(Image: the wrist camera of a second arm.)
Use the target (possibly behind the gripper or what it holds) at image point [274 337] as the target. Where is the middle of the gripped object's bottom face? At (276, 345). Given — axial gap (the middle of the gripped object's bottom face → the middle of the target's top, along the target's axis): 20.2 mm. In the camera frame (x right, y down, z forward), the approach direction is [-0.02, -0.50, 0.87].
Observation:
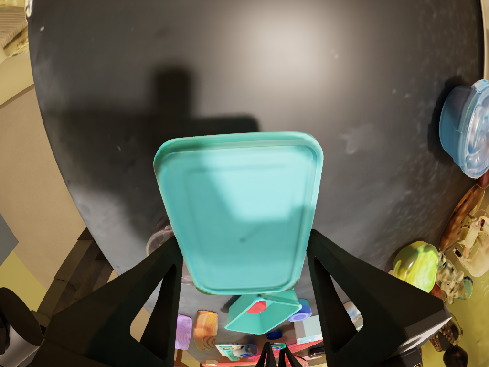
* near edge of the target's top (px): (274, 334)
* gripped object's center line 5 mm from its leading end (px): (276, 347)
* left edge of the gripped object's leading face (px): (267, 346)
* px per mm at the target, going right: 0.5
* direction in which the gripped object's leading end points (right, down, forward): [0.01, -0.50, 0.87]
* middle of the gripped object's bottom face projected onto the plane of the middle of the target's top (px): (275, 336)
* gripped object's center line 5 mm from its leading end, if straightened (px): (276, 347)
